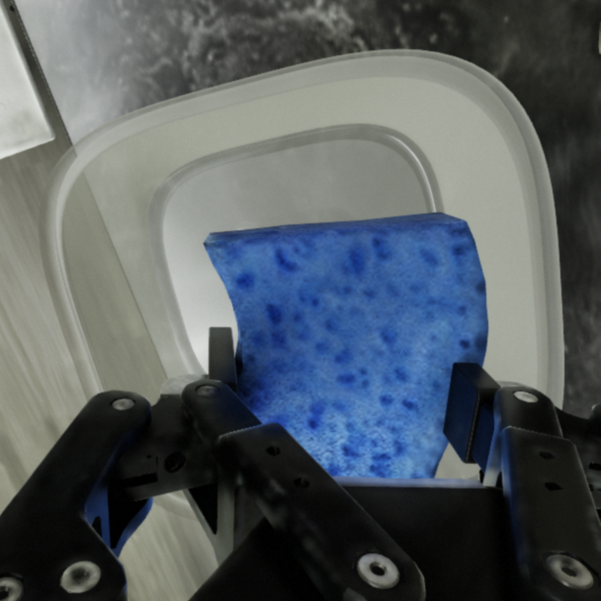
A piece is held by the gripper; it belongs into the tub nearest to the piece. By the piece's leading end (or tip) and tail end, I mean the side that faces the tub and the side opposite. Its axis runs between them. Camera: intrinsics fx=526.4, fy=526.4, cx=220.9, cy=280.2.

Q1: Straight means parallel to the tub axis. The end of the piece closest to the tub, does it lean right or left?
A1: It leans left.
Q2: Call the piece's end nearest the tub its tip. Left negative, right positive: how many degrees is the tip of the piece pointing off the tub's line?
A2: -9.9°
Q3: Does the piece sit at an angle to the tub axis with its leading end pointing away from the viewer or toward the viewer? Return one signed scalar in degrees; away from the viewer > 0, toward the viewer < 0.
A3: +4.5
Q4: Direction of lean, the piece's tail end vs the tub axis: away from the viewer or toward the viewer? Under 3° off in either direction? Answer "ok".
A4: Toward
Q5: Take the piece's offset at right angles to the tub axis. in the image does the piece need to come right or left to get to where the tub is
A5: left
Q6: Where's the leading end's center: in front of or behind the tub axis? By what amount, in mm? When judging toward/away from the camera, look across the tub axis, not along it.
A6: 10.3 mm behind
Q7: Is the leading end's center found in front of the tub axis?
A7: No
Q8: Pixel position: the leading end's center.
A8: [326, 396]
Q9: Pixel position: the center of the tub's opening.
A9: [288, 330]
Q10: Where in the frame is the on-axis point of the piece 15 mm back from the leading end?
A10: [334, 420]
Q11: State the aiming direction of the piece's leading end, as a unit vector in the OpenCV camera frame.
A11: [0.02, -0.27, 0.96]
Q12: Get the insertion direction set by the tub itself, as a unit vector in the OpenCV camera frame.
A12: [0.20, -0.33, 0.92]
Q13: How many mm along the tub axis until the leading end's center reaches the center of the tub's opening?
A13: 24.6 mm
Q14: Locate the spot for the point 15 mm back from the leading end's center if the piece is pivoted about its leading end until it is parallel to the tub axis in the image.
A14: [325, 422]
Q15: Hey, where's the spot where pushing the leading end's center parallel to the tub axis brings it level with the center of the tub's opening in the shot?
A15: [327, 360]
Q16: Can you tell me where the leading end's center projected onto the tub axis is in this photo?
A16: [282, 362]
